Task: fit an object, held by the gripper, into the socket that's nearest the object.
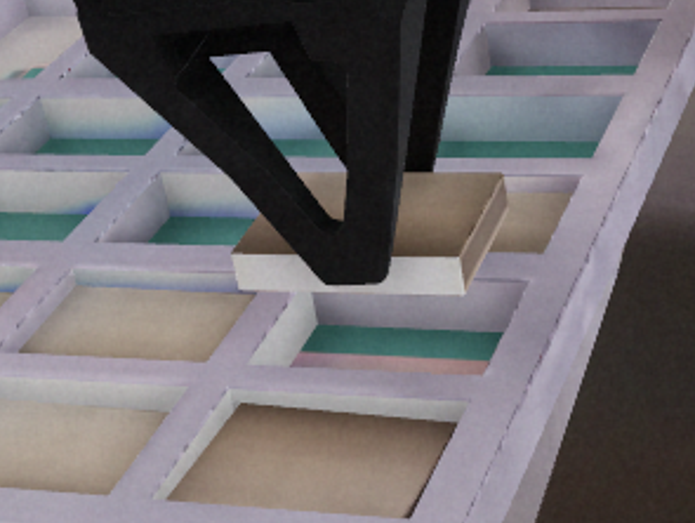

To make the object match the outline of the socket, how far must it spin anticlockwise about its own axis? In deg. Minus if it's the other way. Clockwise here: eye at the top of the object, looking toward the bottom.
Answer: -1
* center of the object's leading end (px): [376, 250]
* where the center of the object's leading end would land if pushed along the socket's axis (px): [389, 326]
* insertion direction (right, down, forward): [0.14, 0.87, 0.47]
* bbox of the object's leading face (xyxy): [238, 208, 509, 297]
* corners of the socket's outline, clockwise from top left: [307, 274], [530, 282], [482, 376], [244, 363]
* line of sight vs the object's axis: 61 degrees
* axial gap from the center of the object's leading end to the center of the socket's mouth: 20 mm
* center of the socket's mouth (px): [389, 322]
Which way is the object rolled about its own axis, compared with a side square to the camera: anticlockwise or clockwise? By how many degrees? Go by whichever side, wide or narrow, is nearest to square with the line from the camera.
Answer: clockwise, 24 degrees
